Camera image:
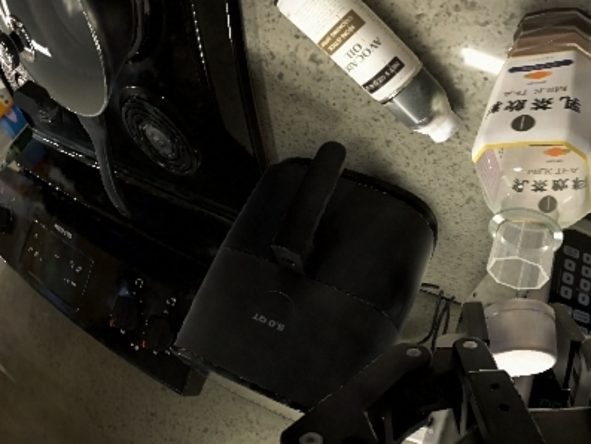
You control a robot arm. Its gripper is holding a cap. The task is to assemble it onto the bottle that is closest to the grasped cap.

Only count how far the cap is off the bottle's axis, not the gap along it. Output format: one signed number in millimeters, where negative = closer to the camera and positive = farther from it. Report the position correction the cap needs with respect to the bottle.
-13

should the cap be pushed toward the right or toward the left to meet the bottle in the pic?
toward the left

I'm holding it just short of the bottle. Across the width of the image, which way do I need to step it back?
To the left.

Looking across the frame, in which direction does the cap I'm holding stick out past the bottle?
To the right.

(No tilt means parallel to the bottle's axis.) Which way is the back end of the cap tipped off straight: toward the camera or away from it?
The back end is tipped toward the camera.

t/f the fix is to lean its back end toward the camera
false

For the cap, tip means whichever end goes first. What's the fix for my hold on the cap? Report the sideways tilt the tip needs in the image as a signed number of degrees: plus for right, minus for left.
14°
